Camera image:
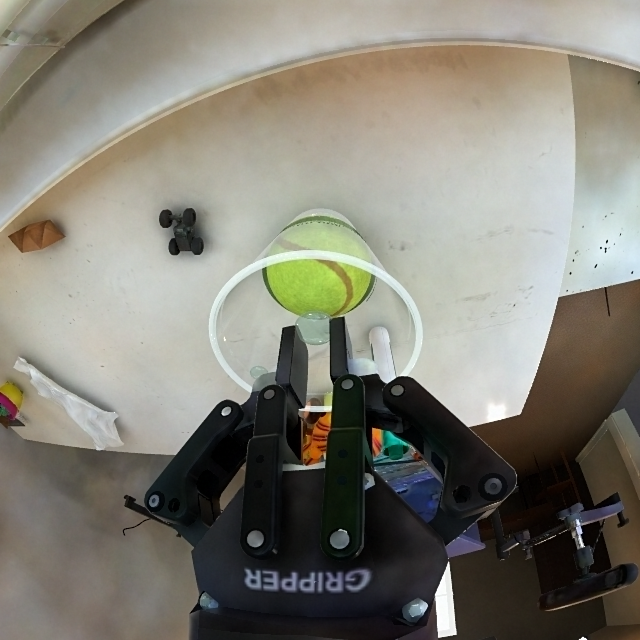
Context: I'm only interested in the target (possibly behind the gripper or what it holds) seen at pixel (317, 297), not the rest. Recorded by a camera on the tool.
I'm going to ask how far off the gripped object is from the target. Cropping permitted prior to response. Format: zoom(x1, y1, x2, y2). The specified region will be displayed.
zoom(270, 260, 370, 360)
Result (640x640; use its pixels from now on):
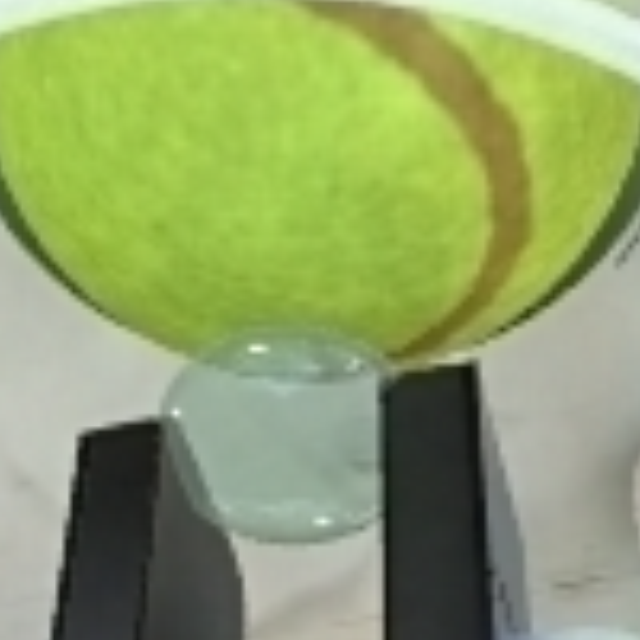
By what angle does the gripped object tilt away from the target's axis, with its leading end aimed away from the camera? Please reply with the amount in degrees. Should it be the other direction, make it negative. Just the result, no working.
-1.4
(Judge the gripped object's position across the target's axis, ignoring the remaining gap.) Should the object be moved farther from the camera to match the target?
No
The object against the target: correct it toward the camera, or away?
toward the camera
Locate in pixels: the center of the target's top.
(303, 240)
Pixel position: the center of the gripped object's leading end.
(291, 412)
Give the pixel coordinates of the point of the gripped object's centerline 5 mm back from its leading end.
(290, 456)
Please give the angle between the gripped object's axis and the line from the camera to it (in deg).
41.4
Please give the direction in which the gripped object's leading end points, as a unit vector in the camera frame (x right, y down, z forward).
[0.02, -0.65, 0.76]
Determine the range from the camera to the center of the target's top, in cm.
17.0 cm
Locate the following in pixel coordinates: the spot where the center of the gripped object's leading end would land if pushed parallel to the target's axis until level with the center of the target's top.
(299, 278)
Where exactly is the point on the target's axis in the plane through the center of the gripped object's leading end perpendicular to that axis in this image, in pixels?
(295, 373)
